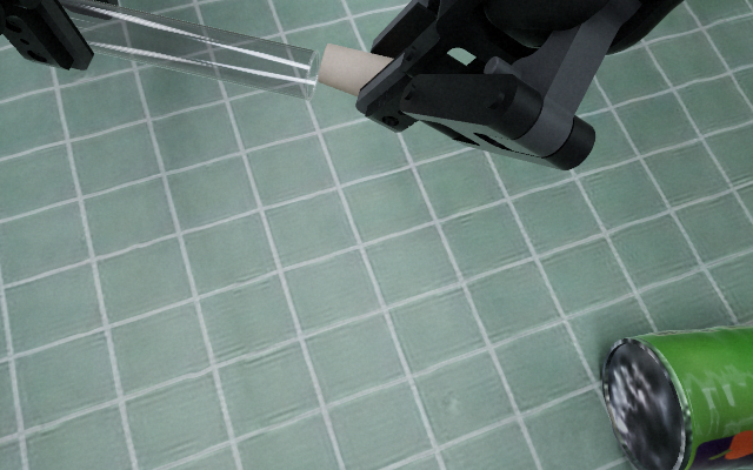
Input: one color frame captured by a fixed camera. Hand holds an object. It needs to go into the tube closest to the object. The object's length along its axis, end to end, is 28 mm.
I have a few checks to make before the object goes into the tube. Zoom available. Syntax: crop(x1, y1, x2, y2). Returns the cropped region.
crop(290, 20, 410, 140)
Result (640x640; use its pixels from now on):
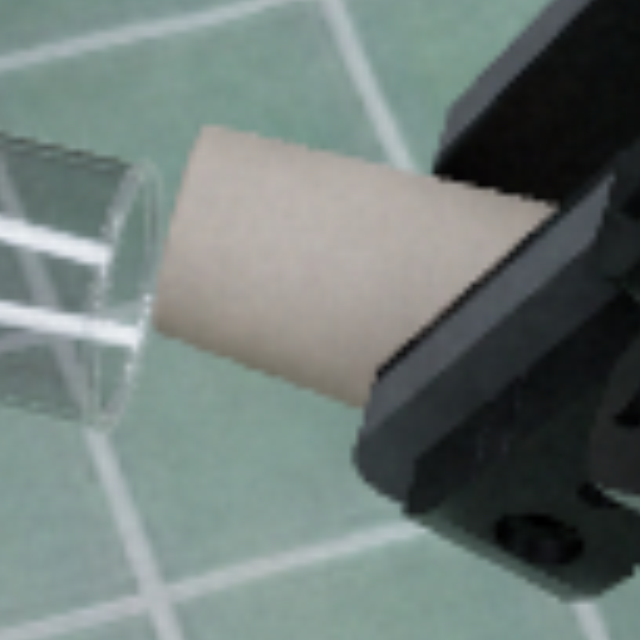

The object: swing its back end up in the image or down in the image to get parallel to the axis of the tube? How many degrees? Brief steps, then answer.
Leading end at (176, 227)
10 mm back along its center line: (306, 267)
If it were straight, that would be at (307, 257)
The difference has a component of 10.2 px down in the image
At about 14.0 px/mm, that's 10.2 / 14.0 = 0.7 mm
Its back end leans asin(0.7 / 10) = 4° that way, so its leading end points up in the image
Final answer: Up, 4°

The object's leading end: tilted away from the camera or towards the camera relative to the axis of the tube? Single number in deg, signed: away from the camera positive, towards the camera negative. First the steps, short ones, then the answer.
If it were straight, the object would be seen about 80° from end-on
It's seen about 86° from end-on
Its back end leans 86 - 80 = 6° away from the camera, so its leading end points towards the camera
Final answer: -6

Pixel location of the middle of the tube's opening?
(132, 301)

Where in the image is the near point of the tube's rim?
(109, 297)

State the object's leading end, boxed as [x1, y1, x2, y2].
[149, 121, 204, 331]

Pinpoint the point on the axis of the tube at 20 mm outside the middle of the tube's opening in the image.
(396, 360)

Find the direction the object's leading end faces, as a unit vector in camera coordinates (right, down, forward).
[-0.96, -0.26, -0.11]

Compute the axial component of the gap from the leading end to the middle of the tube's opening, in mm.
1.7 mm

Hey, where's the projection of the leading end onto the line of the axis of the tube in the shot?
(154, 306)
